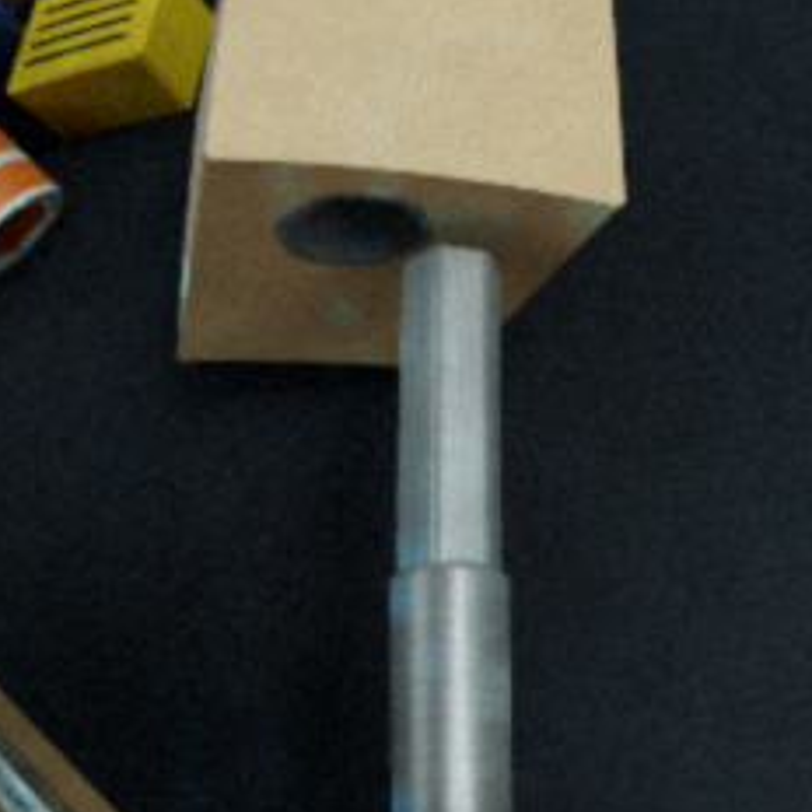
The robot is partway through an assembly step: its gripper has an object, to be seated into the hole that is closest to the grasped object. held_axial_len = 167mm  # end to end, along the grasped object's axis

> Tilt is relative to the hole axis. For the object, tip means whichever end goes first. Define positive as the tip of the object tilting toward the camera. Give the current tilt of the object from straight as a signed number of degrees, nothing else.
-5.0
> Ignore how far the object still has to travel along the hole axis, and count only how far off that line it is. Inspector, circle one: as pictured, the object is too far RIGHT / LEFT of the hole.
Right
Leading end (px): [451, 264]
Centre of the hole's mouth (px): [354, 231]
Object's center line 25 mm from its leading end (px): [449, 462]
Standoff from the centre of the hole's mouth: 5 mm
